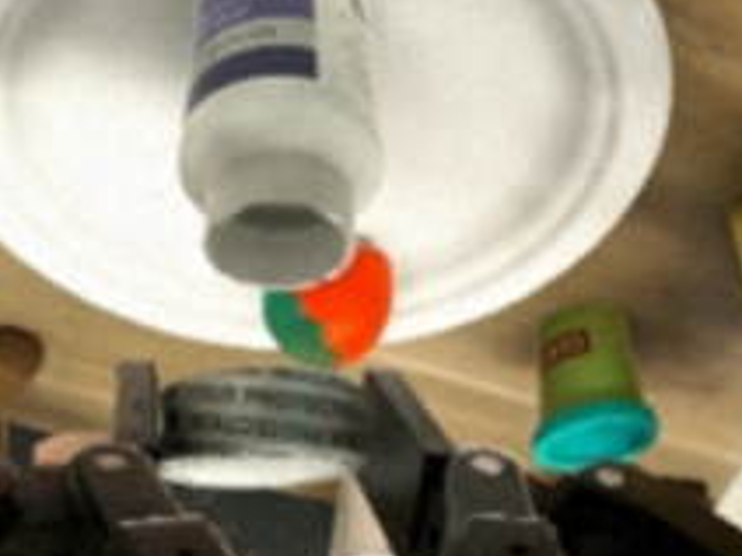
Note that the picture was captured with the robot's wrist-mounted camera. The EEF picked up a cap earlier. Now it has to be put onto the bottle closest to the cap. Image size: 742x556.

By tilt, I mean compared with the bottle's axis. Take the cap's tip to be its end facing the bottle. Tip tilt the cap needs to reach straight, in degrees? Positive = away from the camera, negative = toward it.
+12°

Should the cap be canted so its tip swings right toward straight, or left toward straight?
Right

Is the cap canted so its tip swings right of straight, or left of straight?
Left

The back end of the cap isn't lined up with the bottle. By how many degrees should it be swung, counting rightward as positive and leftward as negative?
-4°

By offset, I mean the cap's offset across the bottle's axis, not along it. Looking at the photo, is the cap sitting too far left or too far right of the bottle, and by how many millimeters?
Too far left, 2.8 mm

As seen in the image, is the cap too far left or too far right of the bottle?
Too far left
